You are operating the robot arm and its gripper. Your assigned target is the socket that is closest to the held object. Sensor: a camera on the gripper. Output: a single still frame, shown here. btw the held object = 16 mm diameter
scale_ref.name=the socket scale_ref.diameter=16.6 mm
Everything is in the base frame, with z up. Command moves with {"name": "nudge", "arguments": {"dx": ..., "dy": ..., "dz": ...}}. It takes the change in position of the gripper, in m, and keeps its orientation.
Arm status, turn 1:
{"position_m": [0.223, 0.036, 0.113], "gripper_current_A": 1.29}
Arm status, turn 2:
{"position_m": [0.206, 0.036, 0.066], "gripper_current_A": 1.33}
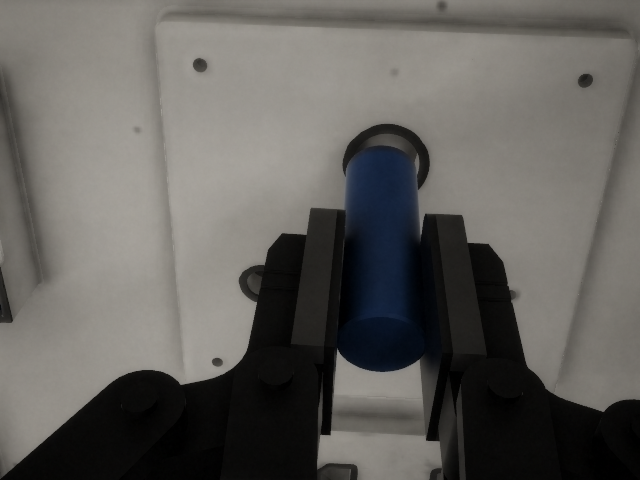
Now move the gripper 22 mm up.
{"name": "nudge", "arguments": {"dx": 0.000, "dy": 0.000, "dz": 0.022}}
